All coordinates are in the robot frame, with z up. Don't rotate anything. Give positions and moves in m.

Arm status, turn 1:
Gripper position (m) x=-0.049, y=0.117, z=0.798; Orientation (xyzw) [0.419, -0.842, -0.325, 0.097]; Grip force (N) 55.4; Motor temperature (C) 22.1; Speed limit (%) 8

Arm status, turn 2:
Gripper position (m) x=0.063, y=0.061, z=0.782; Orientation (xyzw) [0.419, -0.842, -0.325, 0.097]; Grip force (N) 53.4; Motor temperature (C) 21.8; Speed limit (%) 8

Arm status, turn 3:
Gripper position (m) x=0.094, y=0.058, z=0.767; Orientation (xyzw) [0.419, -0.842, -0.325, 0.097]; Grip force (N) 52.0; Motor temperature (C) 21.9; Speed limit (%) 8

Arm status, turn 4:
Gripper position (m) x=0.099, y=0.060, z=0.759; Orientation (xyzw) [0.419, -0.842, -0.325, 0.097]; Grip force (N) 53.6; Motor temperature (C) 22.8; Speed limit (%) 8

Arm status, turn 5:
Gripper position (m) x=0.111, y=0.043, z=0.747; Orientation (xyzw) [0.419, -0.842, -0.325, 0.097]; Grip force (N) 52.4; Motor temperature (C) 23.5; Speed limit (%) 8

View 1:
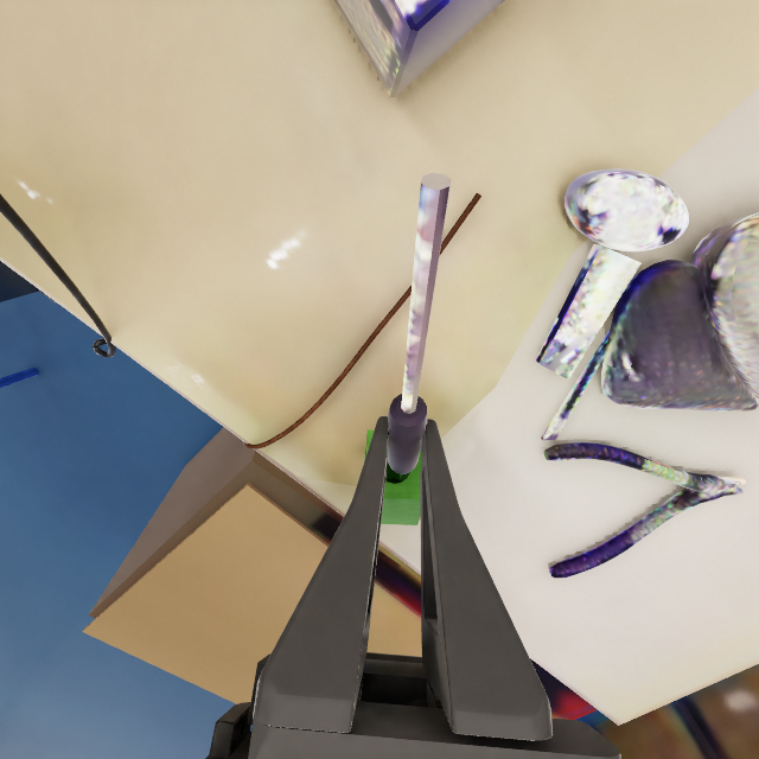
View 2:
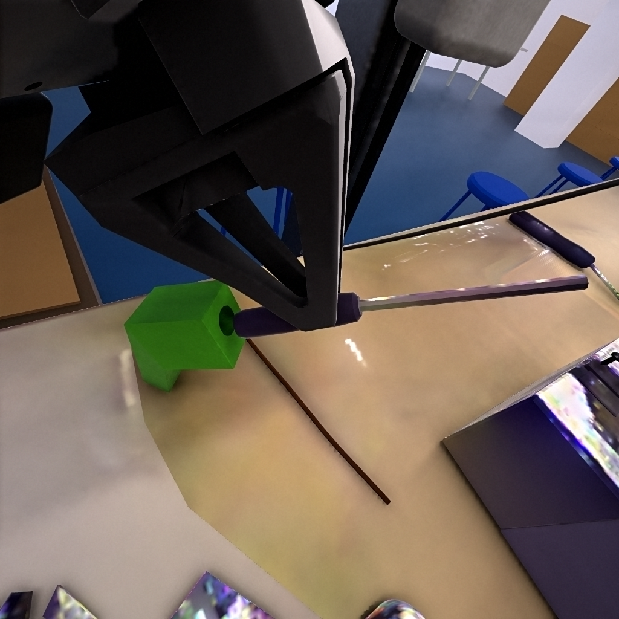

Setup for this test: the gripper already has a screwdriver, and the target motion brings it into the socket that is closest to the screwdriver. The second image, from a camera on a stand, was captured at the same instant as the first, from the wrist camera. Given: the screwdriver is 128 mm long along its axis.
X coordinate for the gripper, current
0.111

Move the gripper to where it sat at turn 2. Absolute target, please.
x=0.063, y=0.061, z=0.782

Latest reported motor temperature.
23.5 C
